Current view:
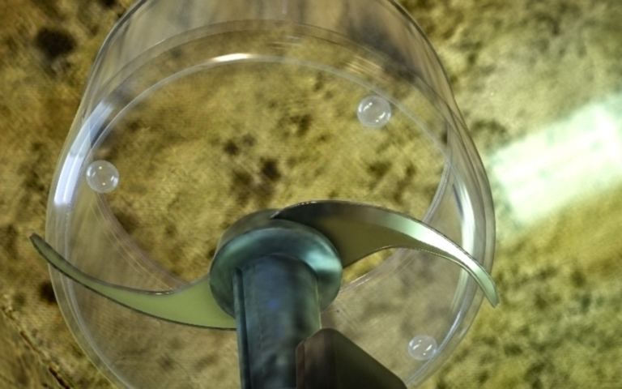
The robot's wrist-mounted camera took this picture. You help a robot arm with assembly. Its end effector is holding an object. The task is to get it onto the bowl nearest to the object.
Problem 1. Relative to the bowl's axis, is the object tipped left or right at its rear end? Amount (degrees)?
1.4° right

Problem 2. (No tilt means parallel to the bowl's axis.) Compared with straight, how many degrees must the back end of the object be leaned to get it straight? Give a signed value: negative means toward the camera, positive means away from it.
-10.6°

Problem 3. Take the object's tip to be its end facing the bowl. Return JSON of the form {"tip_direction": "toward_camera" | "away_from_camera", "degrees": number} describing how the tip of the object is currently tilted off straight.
{"tip_direction": "toward_camera", "degrees": 10.6}

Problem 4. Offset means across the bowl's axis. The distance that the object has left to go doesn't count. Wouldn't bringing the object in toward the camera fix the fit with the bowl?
No

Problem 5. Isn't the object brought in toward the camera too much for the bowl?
Yes

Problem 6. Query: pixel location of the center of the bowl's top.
(273, 265)

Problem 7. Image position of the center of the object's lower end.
(274, 253)

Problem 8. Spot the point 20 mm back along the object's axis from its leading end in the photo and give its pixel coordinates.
(277, 312)

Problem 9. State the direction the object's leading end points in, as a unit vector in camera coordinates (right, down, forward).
[-0.07, -0.53, 0.85]

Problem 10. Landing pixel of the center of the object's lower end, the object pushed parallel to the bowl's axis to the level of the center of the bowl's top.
(274, 241)

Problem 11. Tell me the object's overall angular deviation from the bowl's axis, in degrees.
10.7
